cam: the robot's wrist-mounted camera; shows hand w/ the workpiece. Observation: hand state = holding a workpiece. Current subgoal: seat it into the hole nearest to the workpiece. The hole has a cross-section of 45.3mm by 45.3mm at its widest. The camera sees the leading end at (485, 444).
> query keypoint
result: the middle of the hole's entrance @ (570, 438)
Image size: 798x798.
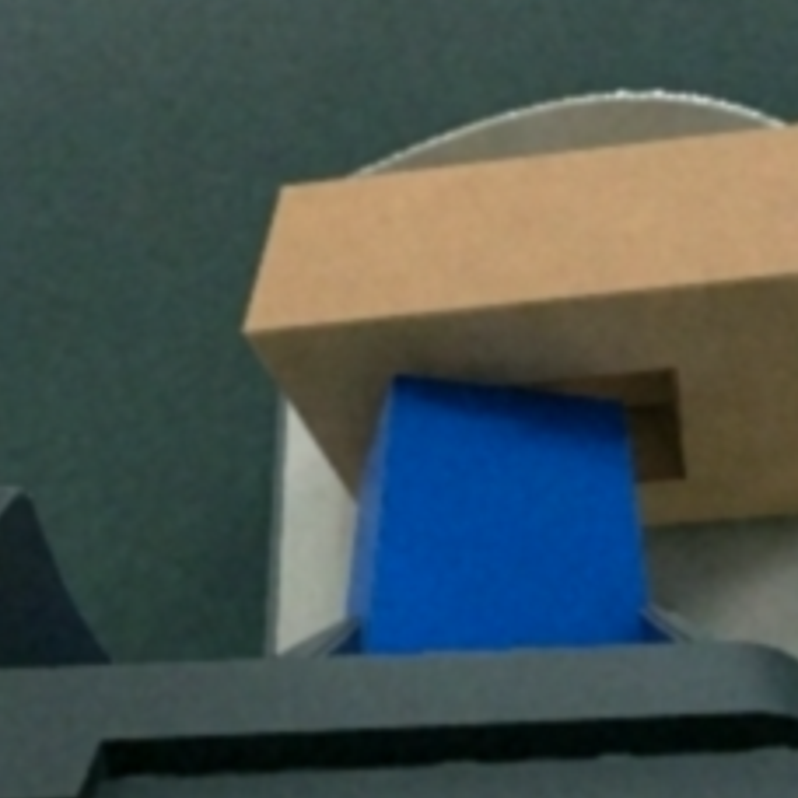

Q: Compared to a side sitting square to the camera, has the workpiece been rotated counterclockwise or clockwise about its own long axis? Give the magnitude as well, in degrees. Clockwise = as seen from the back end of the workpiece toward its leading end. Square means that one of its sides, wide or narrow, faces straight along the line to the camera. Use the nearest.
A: Clockwise, 13.1°

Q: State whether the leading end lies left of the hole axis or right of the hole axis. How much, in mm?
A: Left, 17 mm

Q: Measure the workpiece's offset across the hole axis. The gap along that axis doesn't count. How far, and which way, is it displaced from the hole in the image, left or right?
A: 17 mm left

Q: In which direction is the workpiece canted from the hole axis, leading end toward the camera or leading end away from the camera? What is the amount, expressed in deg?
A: Away, 0.3°

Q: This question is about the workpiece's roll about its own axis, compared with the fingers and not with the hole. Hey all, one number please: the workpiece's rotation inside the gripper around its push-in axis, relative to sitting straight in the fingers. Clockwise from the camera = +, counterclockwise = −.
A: 13.9°

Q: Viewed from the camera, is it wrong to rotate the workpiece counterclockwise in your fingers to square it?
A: No

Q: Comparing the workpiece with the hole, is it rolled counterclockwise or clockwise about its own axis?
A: Clockwise

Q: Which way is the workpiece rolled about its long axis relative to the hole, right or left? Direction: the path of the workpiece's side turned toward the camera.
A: Right
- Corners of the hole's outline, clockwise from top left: (436, 391), (678, 367), (685, 479), (481, 497)
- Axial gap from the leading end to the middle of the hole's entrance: 1 mm
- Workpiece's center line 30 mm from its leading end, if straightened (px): (481, 608)
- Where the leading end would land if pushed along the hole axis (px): (485, 440)
